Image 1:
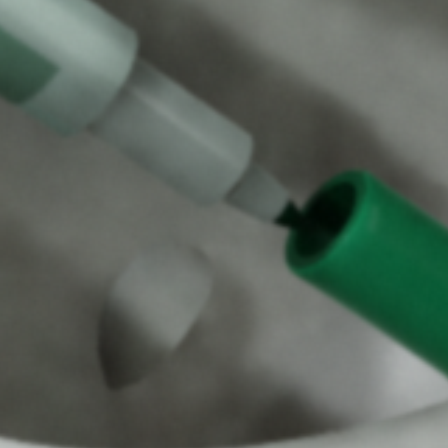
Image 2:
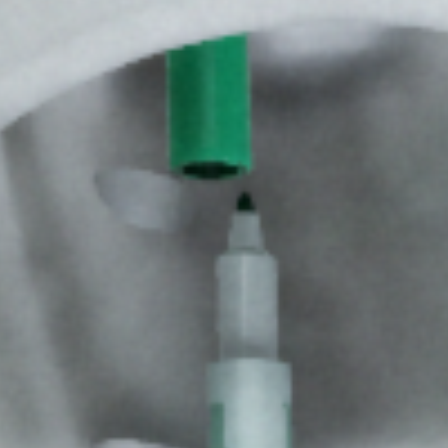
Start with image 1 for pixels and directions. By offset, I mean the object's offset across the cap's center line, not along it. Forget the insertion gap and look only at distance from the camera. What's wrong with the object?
Too close to the camera.
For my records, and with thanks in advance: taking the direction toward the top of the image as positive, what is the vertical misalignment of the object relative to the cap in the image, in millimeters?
-1.4 mm
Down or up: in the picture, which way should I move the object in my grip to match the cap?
up
